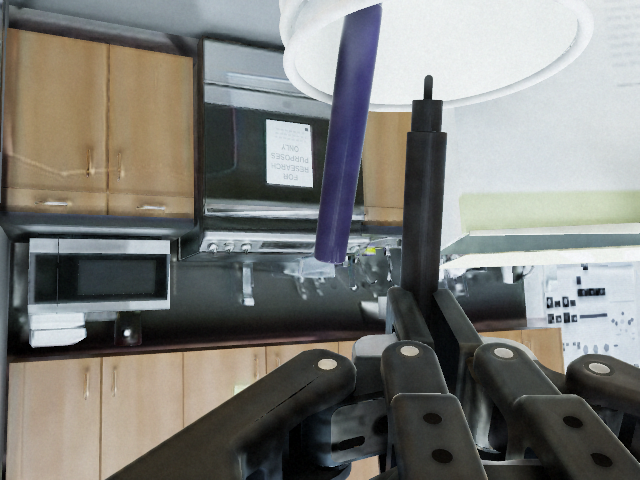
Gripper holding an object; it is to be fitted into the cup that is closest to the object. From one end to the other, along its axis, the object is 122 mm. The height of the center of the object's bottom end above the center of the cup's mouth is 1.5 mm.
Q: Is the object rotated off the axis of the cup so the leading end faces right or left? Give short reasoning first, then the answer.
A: Leading end at (428, 74)
50 mm back along its center line: (419, 253)
If it were straight, that would be at (441, 256)
The difference has a component of 21.8 px left
At about 3.68 px/mm, that's 21.8 / 3.68 = 5.9 mm
Its tail end leans asin(5.9 / 50) = 7° that way, so its leading end points right
=> right
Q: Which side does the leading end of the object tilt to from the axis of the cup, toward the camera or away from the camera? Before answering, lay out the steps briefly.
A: If it were straight, the object would be seen about 68° from end-on
It's seen about 83° from end-on
Its tail end leans 83 - 68 = 15° away from the camera, so its leading end points toward the camera
=> toward
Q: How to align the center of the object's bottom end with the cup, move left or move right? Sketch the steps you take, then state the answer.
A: Leading end at (428, 74), cup at (431, 63)
Gap along the axis ≈ 1.5 mm
Pushed straight in, it lands at (428, 69)
Its miss has a component of 3.4 px left
Scale that way ≈ 3.78 px/mm
Offset = 3.4 / 3.78 = 0.9 mm
=> right
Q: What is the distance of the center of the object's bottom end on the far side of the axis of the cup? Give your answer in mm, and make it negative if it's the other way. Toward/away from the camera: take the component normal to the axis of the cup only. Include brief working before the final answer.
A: Leading end at (428, 74), cup at (431, 63)
Gap along the axis ≈ 1.5 mm
Pushed straight in, it lands at (428, 69)
Its miss has a component of 5.3 px away from the camera
Scale that way ≈ 1.47 px/mm
Offset = 5.3 / 1.47 = 3.6 mm
=> 3.6
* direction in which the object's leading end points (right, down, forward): [0.02, -0.99, -0.17]
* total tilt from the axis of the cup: 16°
